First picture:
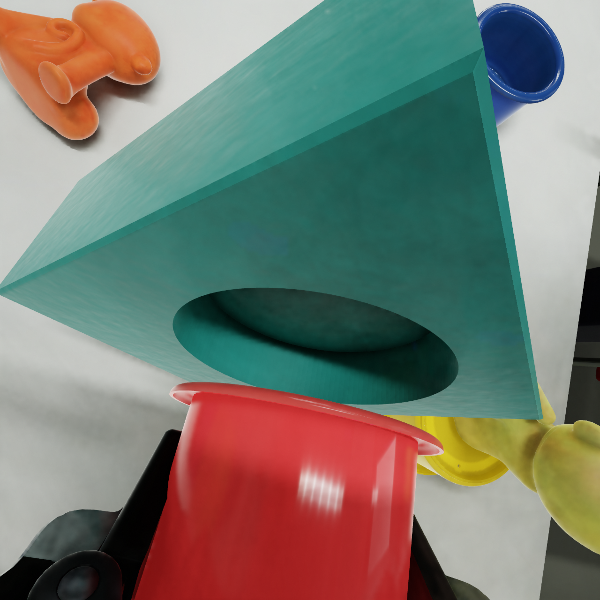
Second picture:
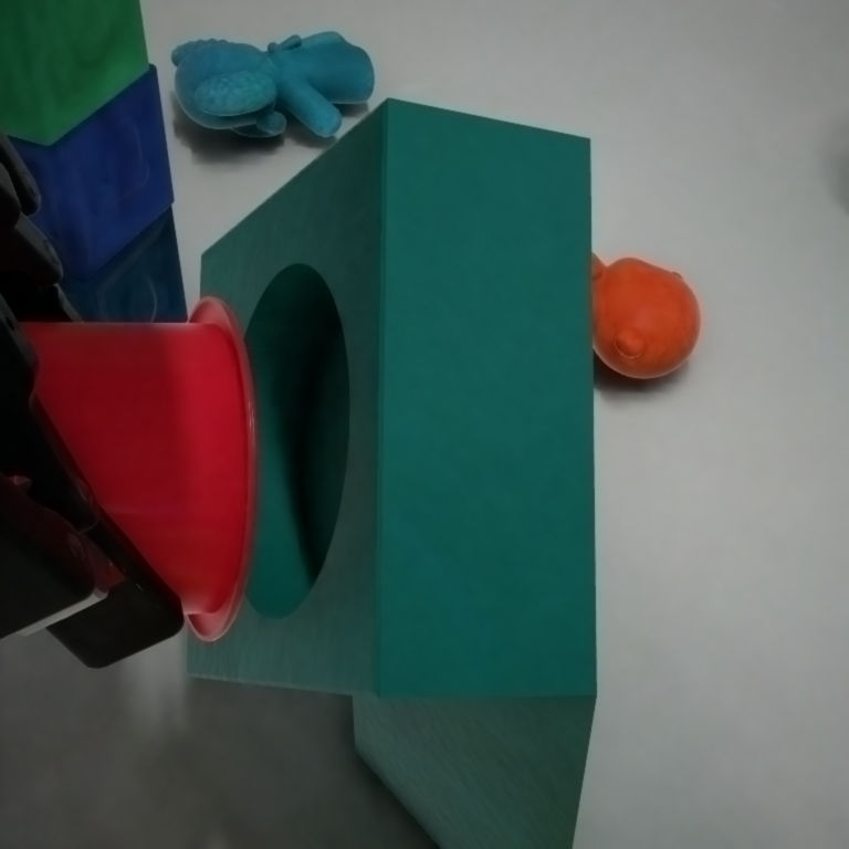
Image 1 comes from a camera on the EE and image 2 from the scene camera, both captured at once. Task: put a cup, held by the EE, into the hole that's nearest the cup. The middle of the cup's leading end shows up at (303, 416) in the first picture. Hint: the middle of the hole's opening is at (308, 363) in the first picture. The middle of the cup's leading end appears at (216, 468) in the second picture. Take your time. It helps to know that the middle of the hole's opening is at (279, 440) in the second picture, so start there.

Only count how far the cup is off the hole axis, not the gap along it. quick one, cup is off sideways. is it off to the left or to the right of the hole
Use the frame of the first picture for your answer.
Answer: to the right
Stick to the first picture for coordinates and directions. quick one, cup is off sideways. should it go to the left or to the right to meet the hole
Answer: to the left
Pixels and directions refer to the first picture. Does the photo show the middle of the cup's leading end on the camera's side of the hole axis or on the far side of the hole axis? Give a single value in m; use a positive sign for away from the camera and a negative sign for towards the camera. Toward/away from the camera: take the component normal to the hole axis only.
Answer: 0.0070
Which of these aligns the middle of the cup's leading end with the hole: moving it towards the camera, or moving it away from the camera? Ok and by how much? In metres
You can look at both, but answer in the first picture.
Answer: towards, 0.0070 m
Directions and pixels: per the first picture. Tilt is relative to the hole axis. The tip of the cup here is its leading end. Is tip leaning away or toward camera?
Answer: toward
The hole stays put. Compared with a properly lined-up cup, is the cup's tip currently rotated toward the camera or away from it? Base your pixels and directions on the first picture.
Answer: The tip is rotated 5° toward the camera.
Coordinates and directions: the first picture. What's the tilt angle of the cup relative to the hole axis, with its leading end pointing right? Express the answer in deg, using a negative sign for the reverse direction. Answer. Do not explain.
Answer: 2
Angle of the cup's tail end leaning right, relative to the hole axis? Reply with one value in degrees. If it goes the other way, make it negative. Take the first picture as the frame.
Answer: -2
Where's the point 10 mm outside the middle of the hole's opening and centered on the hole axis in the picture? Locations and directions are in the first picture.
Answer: (302, 400)
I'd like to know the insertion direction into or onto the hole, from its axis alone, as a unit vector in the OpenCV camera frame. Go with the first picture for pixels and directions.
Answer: [0.17, -0.85, 0.51]
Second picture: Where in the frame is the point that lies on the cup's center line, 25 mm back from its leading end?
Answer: (92, 468)
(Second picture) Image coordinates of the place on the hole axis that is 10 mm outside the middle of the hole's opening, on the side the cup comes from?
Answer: (233, 437)
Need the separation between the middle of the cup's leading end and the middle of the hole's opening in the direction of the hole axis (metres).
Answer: 0.0125 m
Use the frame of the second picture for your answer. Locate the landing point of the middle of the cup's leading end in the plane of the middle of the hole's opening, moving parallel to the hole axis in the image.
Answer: (273, 471)
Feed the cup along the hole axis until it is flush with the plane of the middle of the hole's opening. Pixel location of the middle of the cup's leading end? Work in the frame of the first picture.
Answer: (310, 372)
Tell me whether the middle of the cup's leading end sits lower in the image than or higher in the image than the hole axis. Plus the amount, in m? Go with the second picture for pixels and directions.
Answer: lower, 0.0066 m
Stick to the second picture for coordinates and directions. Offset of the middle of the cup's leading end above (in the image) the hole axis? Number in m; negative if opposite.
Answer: -0.0066
